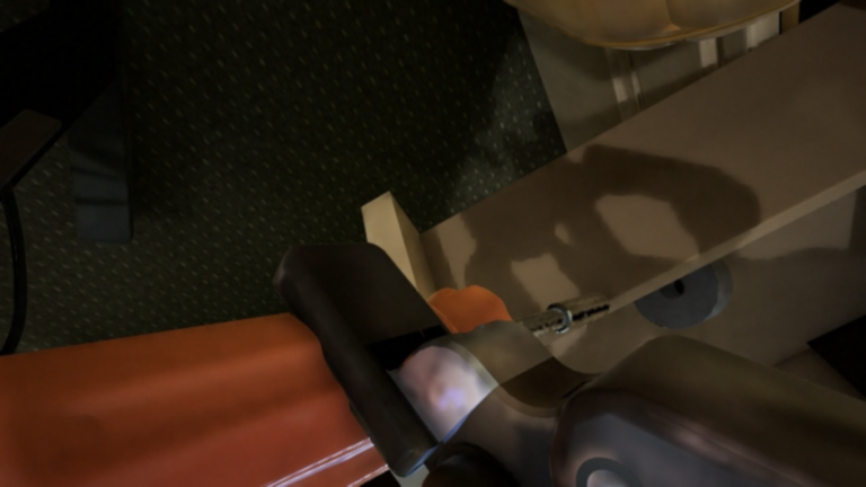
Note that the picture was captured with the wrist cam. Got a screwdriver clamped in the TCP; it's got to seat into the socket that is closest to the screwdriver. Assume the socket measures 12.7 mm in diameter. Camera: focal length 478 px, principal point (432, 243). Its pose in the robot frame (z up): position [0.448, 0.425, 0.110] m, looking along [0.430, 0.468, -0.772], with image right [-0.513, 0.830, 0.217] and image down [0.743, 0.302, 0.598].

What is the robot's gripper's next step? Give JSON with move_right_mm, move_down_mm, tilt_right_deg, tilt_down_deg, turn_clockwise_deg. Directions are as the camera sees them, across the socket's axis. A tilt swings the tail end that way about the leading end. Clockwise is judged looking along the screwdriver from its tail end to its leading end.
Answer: {"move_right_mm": -1.4, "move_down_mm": 0.5, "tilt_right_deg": -1, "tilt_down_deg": -2, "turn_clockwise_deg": 0}
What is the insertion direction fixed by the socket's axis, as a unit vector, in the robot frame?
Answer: [0.00, 0.90, -0.44]
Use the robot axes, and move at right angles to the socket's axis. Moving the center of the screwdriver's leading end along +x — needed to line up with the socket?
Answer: yes
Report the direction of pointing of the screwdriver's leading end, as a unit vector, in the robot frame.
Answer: [-0.01, 0.88, -0.47]
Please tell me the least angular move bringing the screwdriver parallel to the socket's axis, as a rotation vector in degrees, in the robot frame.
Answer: [2, 0, 0]
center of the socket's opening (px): (671, 287)
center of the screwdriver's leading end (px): (607, 301)
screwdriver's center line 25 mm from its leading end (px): (582, 309)
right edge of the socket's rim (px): (684, 288)
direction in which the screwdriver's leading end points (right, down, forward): [0.63, -0.02, 0.77]
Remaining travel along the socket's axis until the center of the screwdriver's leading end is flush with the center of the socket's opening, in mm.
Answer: Hard to tell when looking along the axis: probably 77 to 107 mm. A side view would settle it.
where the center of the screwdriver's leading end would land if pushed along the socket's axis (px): (674, 287)
